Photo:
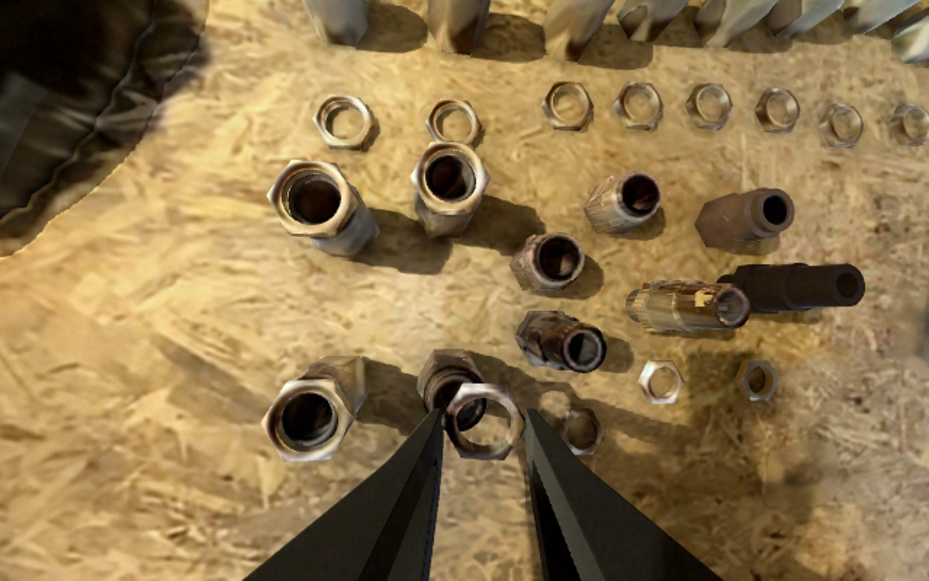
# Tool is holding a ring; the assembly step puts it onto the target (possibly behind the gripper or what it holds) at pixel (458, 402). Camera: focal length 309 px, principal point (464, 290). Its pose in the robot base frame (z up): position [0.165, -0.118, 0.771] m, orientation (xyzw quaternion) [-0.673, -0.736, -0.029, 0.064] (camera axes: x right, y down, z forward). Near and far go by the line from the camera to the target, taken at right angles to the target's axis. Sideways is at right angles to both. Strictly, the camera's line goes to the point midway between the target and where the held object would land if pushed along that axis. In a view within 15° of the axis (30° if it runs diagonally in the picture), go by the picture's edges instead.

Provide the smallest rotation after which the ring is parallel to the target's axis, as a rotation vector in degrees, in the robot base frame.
[-10, -10, 0]
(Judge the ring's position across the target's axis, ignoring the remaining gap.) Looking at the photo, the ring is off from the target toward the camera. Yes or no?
No
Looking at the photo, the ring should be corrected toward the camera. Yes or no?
Yes
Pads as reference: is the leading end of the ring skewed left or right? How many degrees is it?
Can't tell exactly from this view: somewhere between 10 degrees left and 19 degrees right. A closer look or another angle would help.
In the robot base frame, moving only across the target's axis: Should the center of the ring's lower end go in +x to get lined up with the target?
no
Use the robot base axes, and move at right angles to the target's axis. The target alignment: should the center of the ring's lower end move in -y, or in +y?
-y
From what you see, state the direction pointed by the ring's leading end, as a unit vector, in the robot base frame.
[-0.18, 0.17, -0.97]
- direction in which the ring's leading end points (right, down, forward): [0.06, -0.12, 0.99]
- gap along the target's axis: 6.3 mm
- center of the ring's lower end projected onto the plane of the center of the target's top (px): (480, 412)
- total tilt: 14 degrees
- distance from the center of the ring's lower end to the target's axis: 9.0 mm
